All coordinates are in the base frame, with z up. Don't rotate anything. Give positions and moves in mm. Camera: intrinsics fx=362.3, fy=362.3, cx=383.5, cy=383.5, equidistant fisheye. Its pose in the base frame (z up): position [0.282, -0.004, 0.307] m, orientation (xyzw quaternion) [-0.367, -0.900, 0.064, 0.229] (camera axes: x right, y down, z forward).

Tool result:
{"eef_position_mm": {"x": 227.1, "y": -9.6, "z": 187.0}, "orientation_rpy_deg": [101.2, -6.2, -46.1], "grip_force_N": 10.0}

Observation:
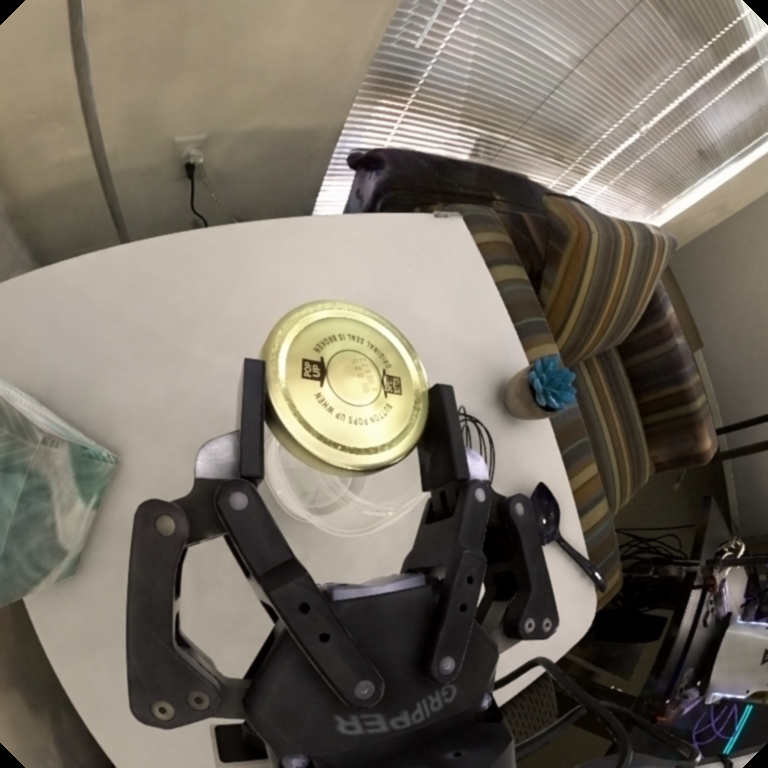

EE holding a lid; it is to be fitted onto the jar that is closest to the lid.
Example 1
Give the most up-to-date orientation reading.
[101.2, -6.2, -46.1]
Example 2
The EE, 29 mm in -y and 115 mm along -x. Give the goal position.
{"x": 112.1, "y": -38.6, "z": 187.0}
